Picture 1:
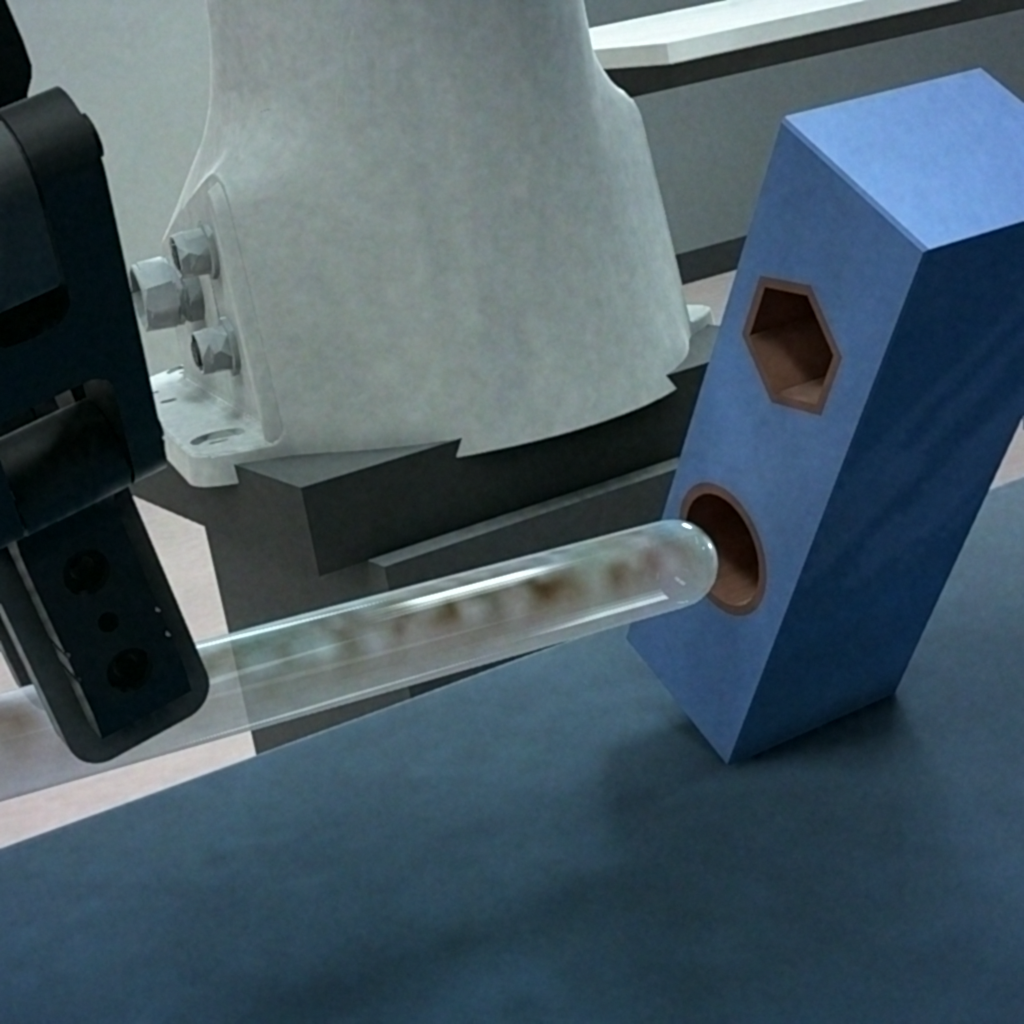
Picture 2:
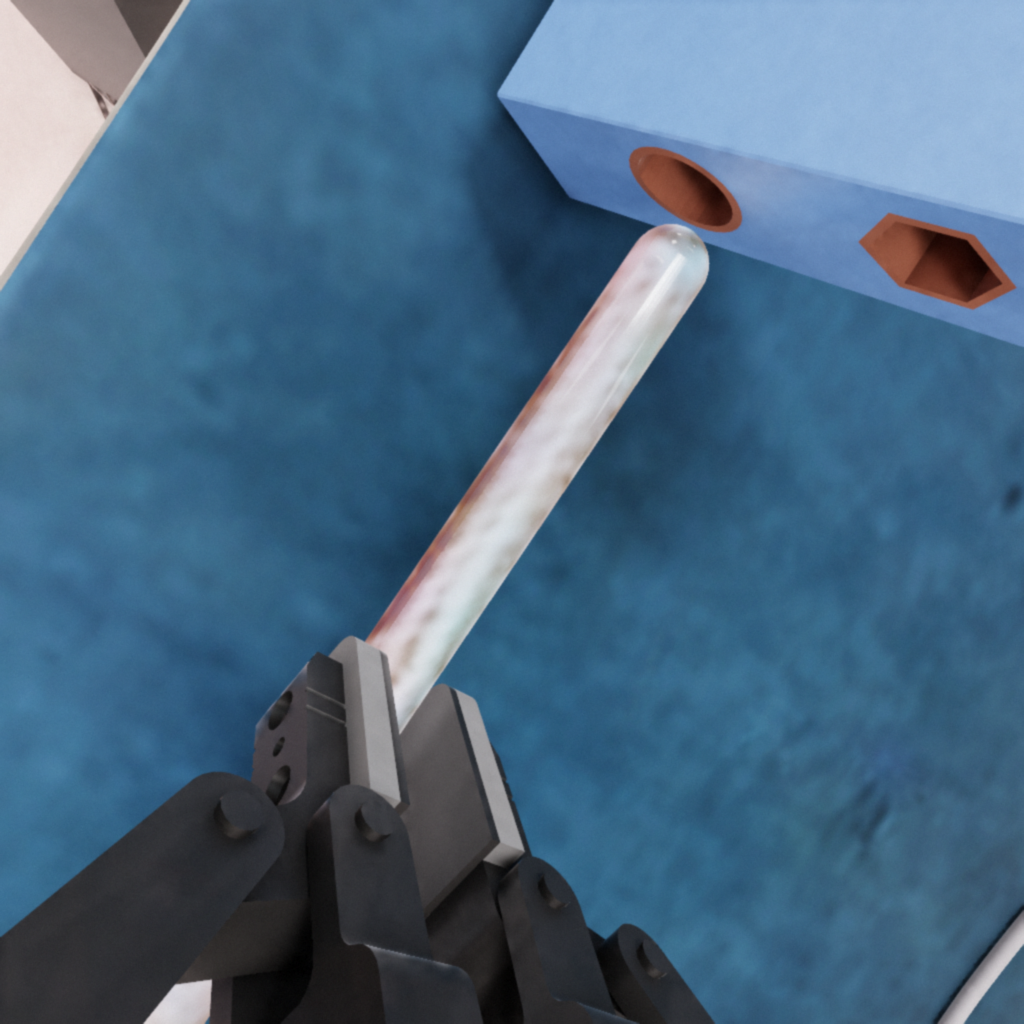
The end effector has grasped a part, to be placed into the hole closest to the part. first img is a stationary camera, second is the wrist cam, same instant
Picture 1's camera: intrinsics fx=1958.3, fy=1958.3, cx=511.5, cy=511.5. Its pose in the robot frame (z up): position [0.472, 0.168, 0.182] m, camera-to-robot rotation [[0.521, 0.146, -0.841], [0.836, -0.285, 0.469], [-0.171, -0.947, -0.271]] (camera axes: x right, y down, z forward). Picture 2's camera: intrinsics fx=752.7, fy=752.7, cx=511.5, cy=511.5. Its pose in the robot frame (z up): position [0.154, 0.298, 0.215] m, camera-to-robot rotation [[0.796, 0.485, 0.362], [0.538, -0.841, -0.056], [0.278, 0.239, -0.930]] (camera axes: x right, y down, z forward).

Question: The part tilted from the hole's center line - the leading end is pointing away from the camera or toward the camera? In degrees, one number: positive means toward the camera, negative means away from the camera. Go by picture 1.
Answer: +2

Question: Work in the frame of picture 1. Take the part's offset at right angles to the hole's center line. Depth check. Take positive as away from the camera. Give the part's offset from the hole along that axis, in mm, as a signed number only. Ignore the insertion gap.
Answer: -5.2

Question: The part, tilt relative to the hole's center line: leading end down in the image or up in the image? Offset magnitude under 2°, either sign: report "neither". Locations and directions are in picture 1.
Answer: Down

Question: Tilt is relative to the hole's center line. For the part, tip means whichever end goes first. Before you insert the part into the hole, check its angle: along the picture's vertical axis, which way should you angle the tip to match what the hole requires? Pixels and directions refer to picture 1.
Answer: Up

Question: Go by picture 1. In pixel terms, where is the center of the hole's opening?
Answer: (721,549)

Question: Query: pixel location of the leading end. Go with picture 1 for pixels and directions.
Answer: (709,554)

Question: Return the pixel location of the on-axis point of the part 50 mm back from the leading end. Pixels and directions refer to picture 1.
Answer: (452,624)

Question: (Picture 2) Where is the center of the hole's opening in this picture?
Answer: (684,191)

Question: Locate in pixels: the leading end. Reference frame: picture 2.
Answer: (690,234)

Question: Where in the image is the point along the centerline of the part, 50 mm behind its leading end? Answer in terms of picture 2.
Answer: (543,450)

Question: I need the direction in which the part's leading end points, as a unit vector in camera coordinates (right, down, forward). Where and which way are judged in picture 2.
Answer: [0.56, -0.83, 0.02]

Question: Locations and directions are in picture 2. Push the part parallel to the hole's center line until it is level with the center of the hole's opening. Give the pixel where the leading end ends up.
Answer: (707,206)

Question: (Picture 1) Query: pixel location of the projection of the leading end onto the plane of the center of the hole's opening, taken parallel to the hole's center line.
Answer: (737,543)
